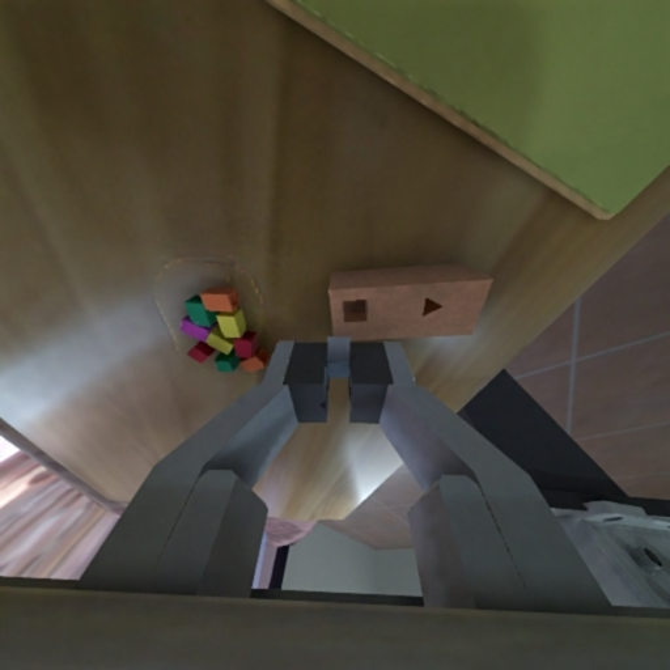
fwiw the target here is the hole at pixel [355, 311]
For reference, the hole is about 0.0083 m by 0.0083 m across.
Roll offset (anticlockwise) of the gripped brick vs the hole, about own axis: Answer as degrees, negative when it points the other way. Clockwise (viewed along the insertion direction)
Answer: -3
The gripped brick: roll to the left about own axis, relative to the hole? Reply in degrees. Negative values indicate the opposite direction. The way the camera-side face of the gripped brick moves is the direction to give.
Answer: -3
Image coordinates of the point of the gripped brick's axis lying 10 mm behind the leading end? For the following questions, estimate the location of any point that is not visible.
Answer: (338, 367)
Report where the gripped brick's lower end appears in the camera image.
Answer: (339, 345)
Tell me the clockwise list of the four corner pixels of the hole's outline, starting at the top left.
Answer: (342, 301), (367, 299), (367, 321), (343, 322)
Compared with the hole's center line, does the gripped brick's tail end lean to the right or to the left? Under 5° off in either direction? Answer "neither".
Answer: neither
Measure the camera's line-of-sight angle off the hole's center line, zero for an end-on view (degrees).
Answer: 28
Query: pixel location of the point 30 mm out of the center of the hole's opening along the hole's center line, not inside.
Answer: (362, 375)
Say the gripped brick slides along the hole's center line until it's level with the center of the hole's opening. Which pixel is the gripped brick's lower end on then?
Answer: (339, 333)
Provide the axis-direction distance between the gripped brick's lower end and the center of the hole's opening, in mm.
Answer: 6.9
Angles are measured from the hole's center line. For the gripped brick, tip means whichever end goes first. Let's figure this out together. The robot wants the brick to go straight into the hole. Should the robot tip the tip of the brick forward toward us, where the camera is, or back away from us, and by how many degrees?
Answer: Back away from us, 5 degrees.
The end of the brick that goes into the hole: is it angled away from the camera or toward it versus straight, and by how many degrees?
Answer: Toward the camera, 5°
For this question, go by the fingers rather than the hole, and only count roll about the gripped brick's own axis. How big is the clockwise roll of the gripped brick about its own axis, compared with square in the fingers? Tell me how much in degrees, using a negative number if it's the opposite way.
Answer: -1
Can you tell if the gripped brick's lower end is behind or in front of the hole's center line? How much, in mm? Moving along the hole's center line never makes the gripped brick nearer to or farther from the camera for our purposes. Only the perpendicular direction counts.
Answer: 9.1 mm behind
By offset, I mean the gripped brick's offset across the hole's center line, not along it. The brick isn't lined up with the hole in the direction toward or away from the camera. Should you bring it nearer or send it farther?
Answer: Nearer
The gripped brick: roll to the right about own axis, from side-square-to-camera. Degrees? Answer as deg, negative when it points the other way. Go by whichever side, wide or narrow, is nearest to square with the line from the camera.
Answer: -2
